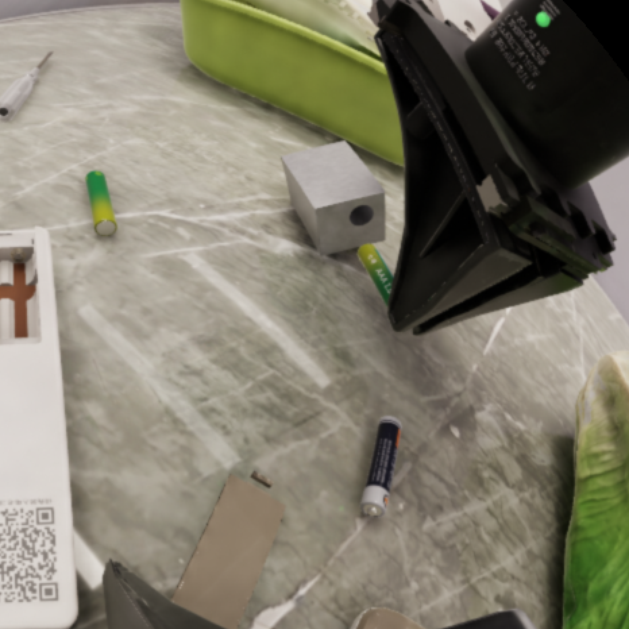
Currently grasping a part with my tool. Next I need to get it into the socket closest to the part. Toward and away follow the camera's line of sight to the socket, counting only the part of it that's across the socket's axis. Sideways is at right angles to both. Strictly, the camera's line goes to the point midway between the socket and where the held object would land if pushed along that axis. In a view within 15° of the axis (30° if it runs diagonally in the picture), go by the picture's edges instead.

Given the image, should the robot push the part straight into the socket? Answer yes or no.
No. Move the part 7.7 mm right and 2.2 mm to the near side. Then guide it straight in.
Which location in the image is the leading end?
[366, 250]
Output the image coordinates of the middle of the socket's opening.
[361, 215]
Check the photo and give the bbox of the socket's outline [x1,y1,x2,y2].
[349, 205, 373, 225]
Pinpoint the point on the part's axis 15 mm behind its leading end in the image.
[379, 273]
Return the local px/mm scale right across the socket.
1.9
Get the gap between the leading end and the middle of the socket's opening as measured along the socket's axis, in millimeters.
18.5
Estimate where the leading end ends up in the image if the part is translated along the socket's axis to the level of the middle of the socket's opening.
[350, 225]
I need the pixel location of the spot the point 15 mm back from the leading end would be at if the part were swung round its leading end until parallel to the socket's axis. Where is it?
[378, 273]
